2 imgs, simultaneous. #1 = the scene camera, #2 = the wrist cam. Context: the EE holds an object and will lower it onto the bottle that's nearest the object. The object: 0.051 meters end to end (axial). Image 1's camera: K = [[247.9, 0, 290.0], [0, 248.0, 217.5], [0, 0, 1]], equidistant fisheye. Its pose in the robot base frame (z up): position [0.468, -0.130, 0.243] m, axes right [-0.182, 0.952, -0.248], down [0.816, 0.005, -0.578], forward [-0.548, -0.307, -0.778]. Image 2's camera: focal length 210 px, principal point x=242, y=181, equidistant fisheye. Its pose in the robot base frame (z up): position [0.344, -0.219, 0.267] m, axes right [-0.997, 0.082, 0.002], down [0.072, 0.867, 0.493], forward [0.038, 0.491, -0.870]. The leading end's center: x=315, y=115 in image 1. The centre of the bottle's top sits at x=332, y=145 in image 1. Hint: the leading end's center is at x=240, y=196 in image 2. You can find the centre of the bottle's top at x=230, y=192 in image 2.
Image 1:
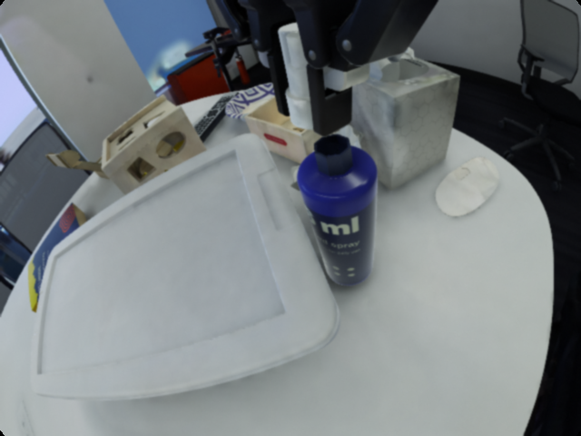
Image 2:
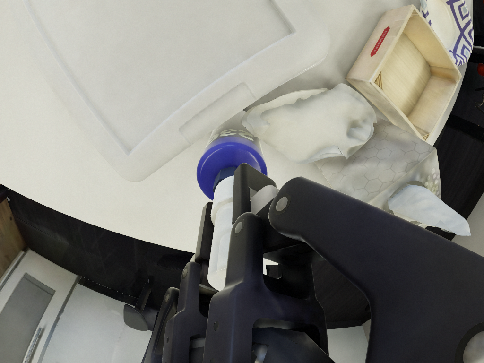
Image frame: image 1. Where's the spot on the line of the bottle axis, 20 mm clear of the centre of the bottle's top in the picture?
x=326, y=115
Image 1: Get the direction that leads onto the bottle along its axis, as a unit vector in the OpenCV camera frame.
[0.25, 0.58, 0.78]
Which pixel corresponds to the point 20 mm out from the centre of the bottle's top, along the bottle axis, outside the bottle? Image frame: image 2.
x=228, y=212
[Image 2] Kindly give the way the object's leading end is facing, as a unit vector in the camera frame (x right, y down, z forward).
[0.02, -0.57, 0.82]
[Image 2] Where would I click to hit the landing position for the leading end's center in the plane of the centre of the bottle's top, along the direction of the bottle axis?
x=240, y=181
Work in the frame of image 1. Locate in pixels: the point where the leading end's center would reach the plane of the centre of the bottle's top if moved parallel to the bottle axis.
x=320, y=138
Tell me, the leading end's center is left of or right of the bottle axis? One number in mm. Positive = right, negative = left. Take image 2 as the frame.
5.7
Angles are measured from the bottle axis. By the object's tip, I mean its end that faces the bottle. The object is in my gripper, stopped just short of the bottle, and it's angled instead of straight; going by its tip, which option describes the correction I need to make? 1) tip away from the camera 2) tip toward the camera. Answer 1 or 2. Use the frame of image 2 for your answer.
1
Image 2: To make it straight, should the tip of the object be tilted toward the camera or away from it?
The tip should be tilted 5° away from the camera.
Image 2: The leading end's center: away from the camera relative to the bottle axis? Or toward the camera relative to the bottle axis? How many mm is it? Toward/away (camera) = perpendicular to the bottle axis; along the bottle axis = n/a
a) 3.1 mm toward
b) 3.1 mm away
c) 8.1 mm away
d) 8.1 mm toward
d
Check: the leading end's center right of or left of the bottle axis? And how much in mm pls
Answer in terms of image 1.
5.7 mm left
